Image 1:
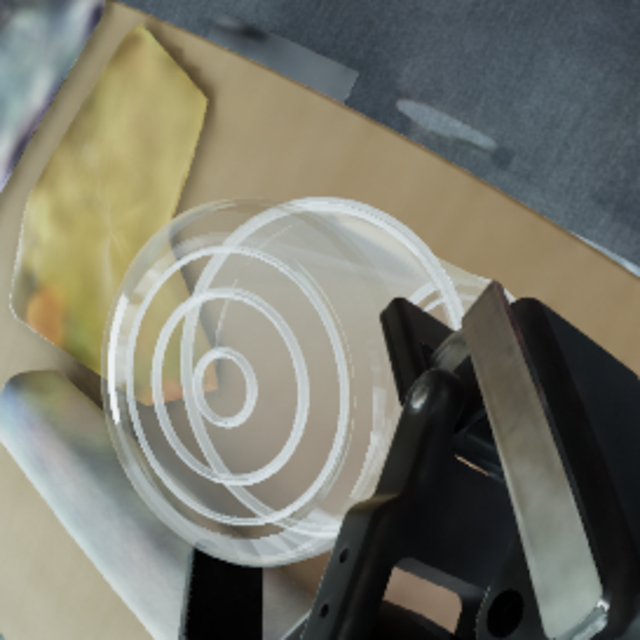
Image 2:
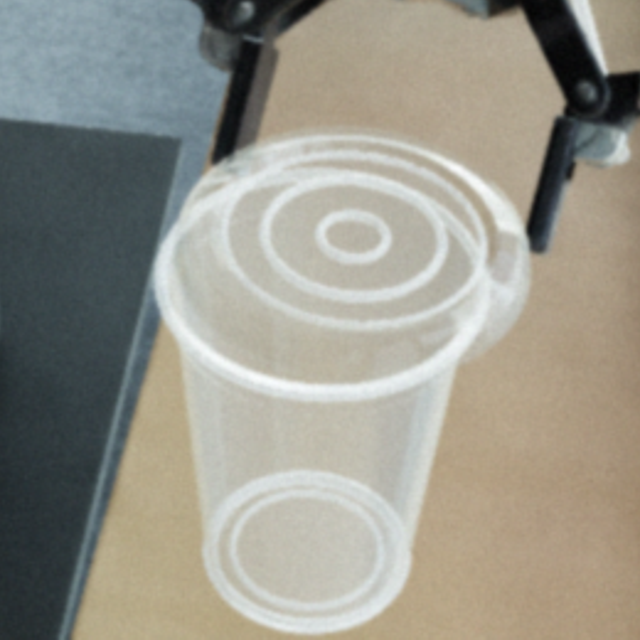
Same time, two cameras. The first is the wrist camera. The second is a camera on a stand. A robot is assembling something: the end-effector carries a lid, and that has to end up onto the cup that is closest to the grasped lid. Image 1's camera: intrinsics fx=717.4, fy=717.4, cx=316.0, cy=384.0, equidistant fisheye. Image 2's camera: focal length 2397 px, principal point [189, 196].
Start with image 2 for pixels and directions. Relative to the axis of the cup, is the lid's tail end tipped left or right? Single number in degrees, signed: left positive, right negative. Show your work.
Leading end at [351, 258]
10 mm back along its center line: [353, 231]
If it were straight, that would be at [352, 231]
The difference has a component of 0.9 px right
At about 3.73 px/mm, that's 0.9 / 3.73 = 0.2 mm
Its tail end leans asin(0.2 / 10) = 1° that way, so its leading end points left
=> -1
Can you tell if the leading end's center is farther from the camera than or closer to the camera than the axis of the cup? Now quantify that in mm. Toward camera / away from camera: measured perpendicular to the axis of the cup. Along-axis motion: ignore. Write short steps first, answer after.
Image 2: leading end at [351, 258], cup at [322, 274]
Image 1: leading end at [243, 384], cup at [305, 369]
Let g be the gap along the axis, d the offset away from image 2's camera, and s the offset to the right in image 2
s ≈ 7.7 mm
In image 2 it looks 4.6 mm out along the axis: 0.74 g + 0.68 d - 0.01 s = 4.6
In image 1 it looks 16.6 mm out along the axis: 0.55 g - 0.69 d + 0.47 s = 16.6
Solving: g = 13.6 mm, d = -8.0 mm
=> 8.0 mm closer
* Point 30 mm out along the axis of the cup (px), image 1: [236, 377]
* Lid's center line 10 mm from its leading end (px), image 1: [219, 388]
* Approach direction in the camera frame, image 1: [0.53, -0.08, 0.84]
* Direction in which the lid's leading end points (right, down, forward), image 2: [-0.03, 0.76, 0.64]
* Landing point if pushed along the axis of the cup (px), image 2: [348, 295]
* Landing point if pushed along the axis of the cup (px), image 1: [273, 380]
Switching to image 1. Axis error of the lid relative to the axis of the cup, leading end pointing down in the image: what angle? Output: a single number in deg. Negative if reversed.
-2
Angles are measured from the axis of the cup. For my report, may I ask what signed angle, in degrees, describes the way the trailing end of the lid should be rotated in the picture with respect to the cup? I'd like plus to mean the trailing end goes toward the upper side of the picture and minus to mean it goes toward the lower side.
+2°
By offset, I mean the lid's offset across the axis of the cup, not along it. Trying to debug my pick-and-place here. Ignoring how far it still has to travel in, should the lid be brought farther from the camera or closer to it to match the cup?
Closer
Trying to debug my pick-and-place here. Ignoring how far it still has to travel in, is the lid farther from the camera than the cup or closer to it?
Farther
